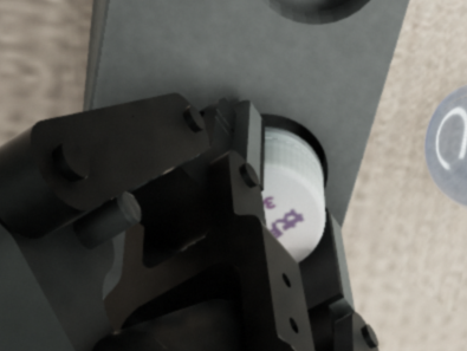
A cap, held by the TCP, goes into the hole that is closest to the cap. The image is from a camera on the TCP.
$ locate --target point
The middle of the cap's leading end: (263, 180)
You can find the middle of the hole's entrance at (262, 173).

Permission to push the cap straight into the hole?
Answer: Yes. It's lined up and straight, so push it straight in.
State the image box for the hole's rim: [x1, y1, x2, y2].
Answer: [197, 113, 328, 229]
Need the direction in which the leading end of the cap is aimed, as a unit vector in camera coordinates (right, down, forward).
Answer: [-0.04, -0.35, 0.94]
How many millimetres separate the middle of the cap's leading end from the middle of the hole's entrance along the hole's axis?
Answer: 3.1 mm
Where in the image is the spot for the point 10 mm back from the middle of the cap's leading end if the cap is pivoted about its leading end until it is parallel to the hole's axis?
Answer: (263, 200)
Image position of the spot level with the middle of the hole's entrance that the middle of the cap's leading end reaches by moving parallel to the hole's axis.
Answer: (263, 174)
